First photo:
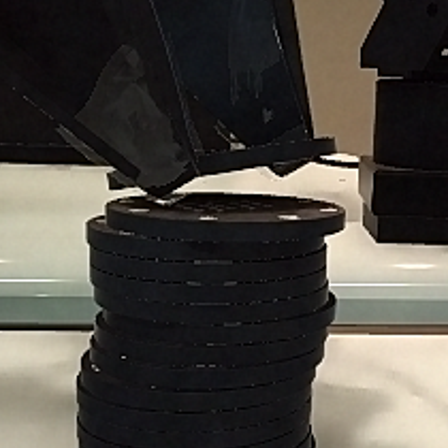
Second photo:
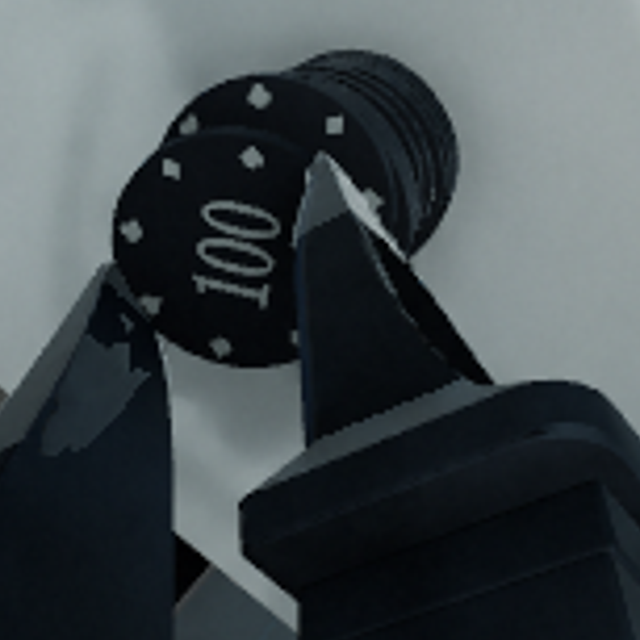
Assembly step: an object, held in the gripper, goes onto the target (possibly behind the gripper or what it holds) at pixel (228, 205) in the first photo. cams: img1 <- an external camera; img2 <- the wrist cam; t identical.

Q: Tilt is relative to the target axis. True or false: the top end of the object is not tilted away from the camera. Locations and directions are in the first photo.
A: False
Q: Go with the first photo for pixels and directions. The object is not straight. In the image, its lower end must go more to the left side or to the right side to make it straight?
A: left
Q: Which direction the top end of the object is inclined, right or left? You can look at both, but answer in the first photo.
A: It is inclined to the left.
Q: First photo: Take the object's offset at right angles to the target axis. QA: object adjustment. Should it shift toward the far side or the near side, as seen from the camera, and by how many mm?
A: Near side, 6.5 mm
